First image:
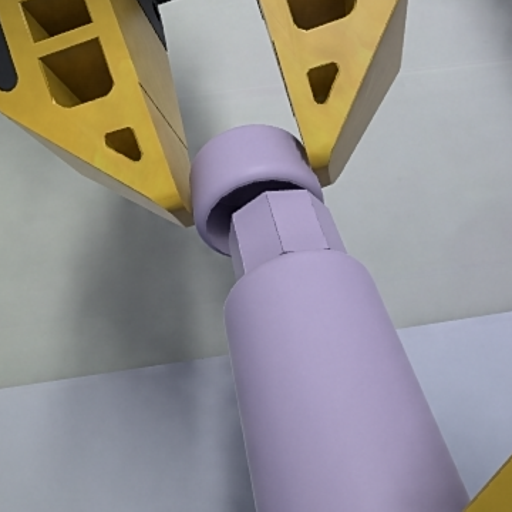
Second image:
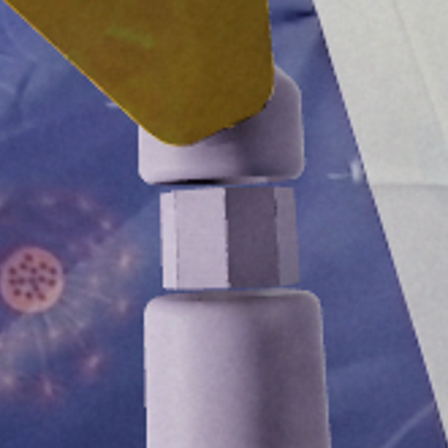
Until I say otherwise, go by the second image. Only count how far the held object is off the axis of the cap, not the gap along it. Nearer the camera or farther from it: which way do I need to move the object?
Farther from it.
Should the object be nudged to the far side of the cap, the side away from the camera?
Yes
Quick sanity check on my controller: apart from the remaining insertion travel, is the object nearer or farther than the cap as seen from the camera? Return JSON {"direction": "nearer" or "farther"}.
{"direction": "nearer"}
